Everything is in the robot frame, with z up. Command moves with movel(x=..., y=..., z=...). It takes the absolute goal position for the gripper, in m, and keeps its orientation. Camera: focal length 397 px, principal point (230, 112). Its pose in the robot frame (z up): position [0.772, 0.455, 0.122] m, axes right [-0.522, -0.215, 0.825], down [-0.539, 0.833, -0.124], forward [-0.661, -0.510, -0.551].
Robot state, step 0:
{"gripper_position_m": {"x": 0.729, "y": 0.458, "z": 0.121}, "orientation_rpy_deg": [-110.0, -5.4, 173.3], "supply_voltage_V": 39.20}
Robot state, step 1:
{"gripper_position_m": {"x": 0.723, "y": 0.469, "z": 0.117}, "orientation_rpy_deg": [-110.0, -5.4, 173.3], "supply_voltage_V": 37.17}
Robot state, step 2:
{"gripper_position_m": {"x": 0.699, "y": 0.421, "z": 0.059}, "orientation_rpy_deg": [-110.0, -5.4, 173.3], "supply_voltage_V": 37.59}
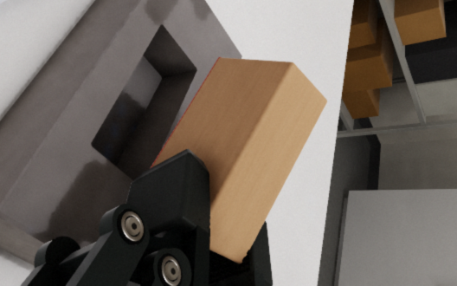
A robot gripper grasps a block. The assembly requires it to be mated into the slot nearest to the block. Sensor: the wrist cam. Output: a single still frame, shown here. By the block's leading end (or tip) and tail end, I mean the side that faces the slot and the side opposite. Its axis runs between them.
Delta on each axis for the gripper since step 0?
{"x": -0.030, "y": -0.037, "z": -0.062}
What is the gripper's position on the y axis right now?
0.421 m
